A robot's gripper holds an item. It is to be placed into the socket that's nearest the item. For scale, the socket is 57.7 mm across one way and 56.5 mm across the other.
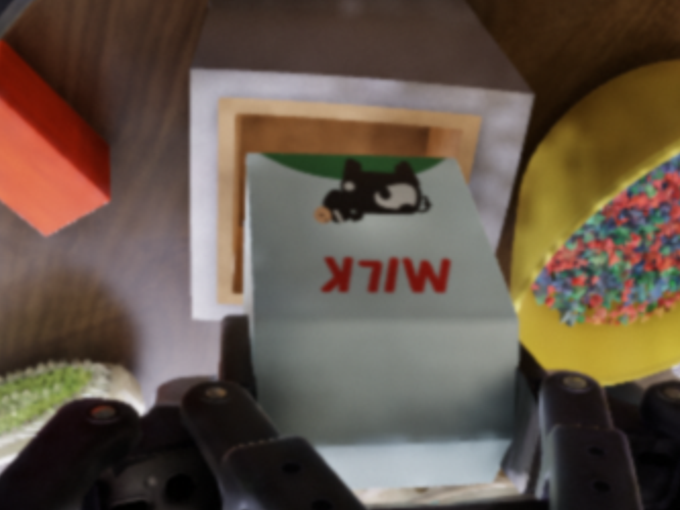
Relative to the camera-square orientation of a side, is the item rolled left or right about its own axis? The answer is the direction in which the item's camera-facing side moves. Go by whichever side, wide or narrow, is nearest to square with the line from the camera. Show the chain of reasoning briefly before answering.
Across its leading end, its midline runs from [243, 232] to [438, 234]
Square to the camera, that would run from [246, 250] to [440, 216]
So it's rolled about 14° right
Final answer: Right
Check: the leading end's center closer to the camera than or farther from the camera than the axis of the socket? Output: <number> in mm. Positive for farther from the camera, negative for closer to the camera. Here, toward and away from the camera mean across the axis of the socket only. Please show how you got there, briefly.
Leading end at [343, 233], socket at [340, 216]
Gap along the axis ≈ 6.7 mm
Pushed straight in, it lands at [341, 219]
Its miss has a component of 3.2 px farther from the camera
Scale that way ≈ 3.15 px/mm
Offset = 3.2 / 3.15 = 1.0 mm
Final answer: 1.0
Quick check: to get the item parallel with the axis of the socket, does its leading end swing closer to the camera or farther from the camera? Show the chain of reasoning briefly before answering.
If it were straight, the item would be seen about 34° from end-on
It's seen about 42° from end-on
Its tail end leans 42 - 34 = 8° farther from the camera, so its leading end points closer to the camera
Final answer: Farther
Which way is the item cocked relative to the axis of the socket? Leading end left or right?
Left
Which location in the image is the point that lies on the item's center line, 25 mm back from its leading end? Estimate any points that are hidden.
[355, 302]
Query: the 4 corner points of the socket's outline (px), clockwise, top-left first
[235, 113], [464, 129], [427, 303], [230, 293]
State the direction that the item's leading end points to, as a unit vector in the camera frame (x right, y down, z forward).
[-0.02, -0.69, 0.72]
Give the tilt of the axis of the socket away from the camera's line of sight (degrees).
33
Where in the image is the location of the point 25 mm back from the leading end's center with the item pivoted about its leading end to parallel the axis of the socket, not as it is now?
[349, 293]
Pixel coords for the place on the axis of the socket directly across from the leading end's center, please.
[342, 229]
